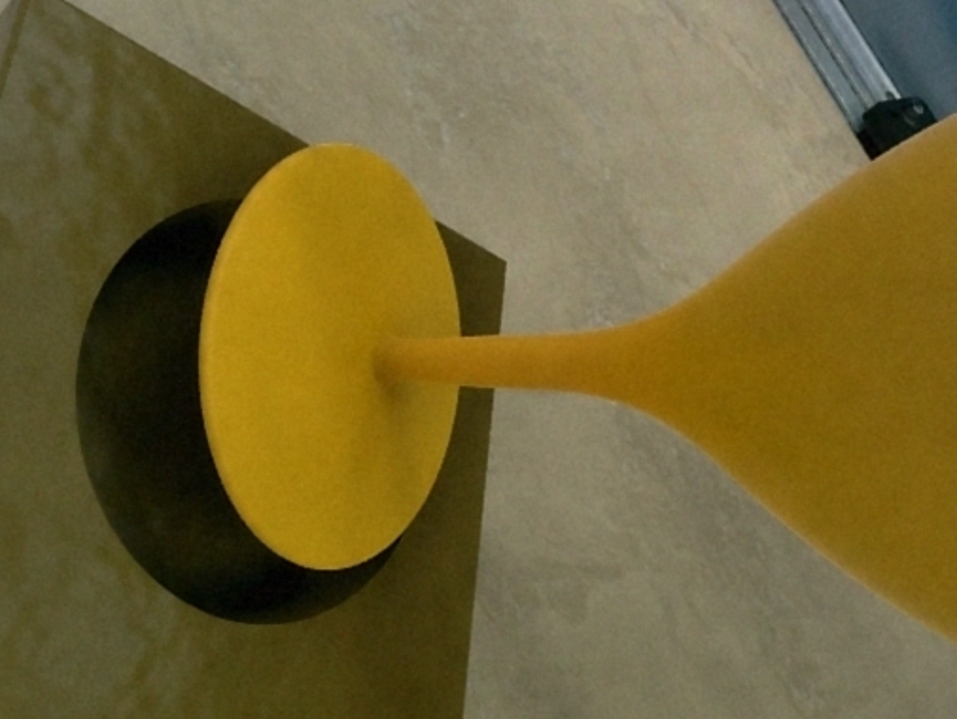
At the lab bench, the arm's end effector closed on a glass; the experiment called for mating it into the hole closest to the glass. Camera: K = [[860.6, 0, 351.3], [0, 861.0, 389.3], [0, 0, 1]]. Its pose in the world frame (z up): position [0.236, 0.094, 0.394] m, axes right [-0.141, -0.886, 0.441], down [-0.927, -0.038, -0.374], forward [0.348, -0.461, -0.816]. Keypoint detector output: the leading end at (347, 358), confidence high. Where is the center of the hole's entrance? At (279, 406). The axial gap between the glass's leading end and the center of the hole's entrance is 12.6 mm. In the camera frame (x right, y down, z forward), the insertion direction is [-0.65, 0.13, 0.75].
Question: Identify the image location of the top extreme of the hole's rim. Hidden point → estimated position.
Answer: (233, 199)

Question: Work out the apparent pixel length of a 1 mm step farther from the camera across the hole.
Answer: 4.3

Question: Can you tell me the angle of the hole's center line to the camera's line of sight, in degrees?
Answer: 37

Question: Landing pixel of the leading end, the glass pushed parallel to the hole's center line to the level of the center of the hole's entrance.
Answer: (305, 369)

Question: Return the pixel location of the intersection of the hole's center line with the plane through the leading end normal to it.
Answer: (321, 398)

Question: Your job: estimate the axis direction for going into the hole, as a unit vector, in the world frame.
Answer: [0.23, 0.23, -0.95]

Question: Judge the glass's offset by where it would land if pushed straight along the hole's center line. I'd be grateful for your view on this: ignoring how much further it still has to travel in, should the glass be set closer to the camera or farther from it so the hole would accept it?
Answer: closer

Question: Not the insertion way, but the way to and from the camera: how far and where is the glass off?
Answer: 8.1 mm too far from the camera

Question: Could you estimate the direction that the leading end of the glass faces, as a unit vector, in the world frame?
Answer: [0.35, 0.45, -0.82]

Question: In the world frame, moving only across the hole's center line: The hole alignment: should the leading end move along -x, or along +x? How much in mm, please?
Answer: 7.8 mm -x

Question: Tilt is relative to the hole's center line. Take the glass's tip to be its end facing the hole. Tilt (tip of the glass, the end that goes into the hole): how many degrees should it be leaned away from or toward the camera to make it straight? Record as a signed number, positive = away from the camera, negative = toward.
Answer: 11°

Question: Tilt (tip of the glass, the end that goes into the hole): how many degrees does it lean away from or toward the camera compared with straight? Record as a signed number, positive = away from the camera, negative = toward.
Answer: -11°
